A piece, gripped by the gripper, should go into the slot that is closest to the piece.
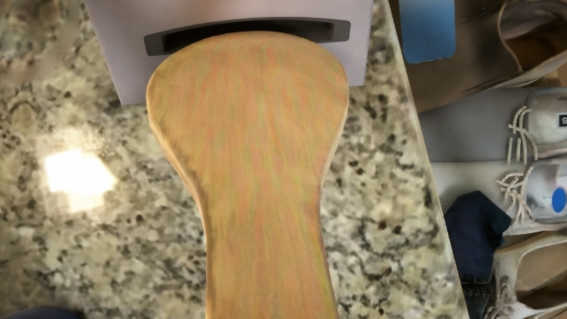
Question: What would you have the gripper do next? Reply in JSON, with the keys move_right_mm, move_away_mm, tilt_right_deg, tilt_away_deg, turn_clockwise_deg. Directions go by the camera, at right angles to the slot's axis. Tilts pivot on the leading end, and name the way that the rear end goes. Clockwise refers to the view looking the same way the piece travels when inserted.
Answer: {"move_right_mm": 1.9, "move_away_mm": 0.3, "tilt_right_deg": 0, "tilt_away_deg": 16, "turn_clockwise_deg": 0}
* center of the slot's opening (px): [248, 33]
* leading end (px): [243, 36]
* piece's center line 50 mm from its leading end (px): [248, 96]
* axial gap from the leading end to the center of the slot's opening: 2.1 mm
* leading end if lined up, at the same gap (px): [249, 37]
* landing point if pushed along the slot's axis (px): [243, 33]
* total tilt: 16.4°
